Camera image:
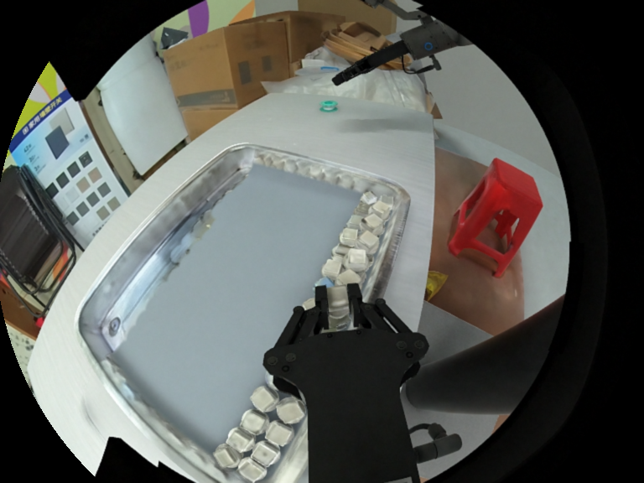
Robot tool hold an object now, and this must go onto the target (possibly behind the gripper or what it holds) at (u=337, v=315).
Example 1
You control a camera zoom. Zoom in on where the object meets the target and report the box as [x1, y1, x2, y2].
[310, 270, 410, 370]
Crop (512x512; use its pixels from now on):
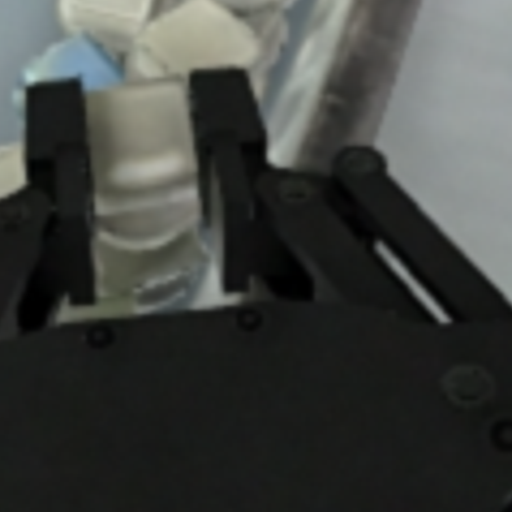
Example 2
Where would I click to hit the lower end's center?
(136, 199)
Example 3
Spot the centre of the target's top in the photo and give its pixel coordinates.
(142, 231)
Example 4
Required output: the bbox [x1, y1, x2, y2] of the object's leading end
[79, 147, 192, 252]
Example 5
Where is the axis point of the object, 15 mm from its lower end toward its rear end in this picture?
(137, 166)
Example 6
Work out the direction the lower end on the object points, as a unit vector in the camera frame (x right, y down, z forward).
[0.04, 0.62, 0.78]
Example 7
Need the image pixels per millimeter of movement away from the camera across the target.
4.9
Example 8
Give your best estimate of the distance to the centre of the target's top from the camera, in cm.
22.5 cm
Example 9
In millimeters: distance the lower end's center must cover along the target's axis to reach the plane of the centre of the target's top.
Can't tell exactly at this size: roughly 7 to 30 mm. A closer look would help.
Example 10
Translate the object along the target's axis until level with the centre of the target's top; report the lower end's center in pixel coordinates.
(131, 242)
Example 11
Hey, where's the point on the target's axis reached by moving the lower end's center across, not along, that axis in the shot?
(147, 187)
